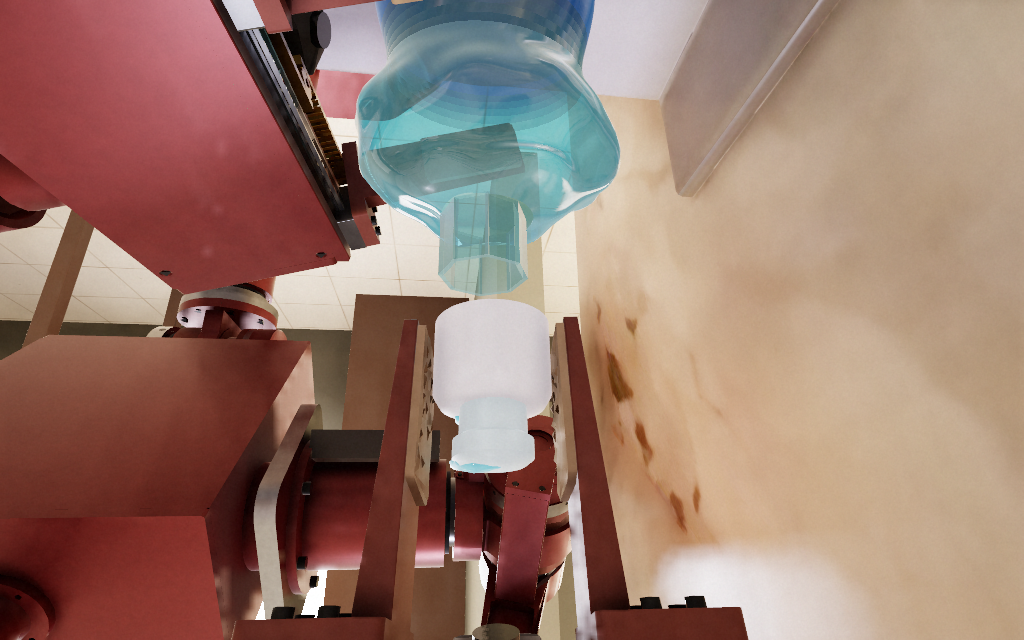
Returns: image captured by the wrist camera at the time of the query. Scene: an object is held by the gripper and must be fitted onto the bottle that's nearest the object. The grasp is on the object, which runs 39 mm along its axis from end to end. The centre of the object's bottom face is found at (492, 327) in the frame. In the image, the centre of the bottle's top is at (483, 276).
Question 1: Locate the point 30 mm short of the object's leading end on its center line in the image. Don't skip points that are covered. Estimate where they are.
(492, 434)
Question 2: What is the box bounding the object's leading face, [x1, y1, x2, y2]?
[435, 298, 548, 350]
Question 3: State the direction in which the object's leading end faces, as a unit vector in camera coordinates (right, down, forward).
[-0.02, -0.88, 0.47]
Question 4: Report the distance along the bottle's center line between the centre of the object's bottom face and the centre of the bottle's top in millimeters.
16 mm
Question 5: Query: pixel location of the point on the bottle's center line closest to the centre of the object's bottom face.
(483, 327)
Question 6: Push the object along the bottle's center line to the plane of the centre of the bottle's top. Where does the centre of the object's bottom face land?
(491, 276)
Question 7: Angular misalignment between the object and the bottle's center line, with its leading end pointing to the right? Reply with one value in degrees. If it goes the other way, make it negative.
0
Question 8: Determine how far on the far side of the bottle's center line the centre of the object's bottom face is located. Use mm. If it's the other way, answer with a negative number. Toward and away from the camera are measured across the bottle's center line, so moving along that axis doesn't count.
0
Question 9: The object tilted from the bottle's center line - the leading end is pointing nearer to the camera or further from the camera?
Further
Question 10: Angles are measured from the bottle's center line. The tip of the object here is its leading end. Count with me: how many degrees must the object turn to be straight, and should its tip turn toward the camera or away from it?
4 degrees, toward the camera.
